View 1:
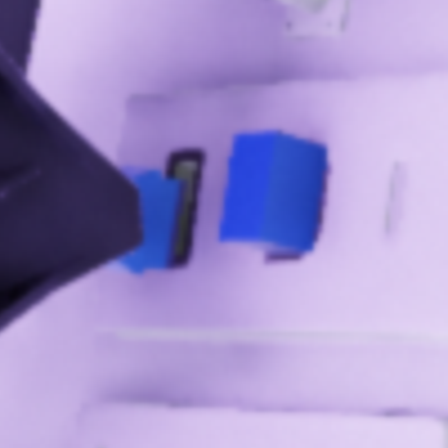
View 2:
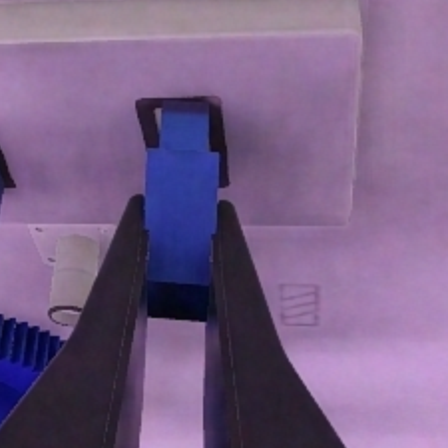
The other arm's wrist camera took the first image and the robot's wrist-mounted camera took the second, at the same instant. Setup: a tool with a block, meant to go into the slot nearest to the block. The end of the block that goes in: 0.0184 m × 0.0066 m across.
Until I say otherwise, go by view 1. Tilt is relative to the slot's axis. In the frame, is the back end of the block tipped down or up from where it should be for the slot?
down
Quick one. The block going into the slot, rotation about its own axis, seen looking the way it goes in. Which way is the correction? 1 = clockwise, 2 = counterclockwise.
2
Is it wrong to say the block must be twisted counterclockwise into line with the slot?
No
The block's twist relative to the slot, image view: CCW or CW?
CW
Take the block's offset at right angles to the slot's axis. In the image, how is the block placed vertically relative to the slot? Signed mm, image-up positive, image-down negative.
-3.5 mm
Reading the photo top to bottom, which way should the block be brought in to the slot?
Toward the top
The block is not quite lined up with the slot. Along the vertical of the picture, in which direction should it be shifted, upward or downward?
Upward
